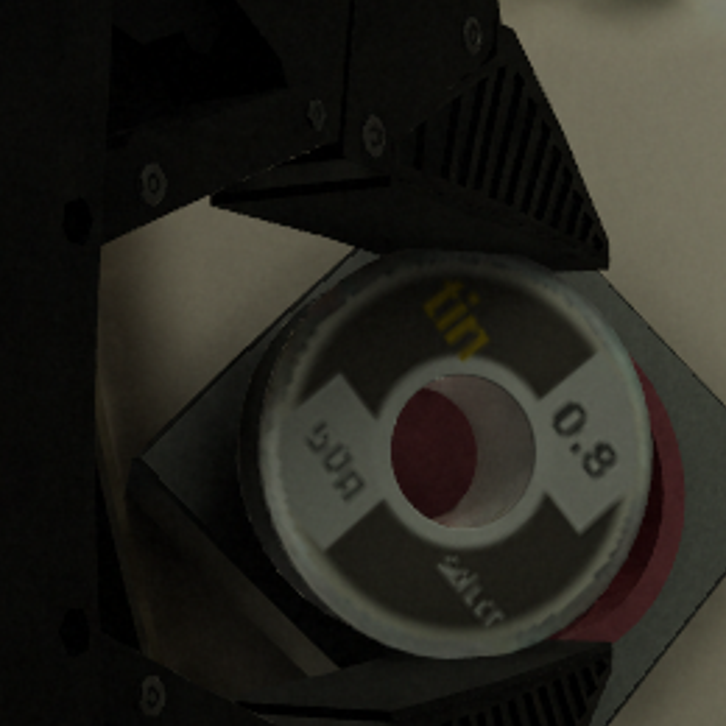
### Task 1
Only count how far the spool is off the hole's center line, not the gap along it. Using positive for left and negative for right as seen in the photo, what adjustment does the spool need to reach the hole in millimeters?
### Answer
-19 mm

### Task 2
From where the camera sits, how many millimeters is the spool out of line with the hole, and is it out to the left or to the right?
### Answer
19 mm, to the left

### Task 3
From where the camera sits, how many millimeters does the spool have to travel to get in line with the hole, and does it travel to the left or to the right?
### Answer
19 mm, to the right

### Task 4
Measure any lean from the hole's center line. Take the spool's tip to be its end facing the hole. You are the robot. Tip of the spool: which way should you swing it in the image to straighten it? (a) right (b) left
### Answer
a

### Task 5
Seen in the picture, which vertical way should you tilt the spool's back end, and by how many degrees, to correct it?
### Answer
Up, 14°

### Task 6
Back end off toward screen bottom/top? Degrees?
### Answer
Toward screen bottom, 14°
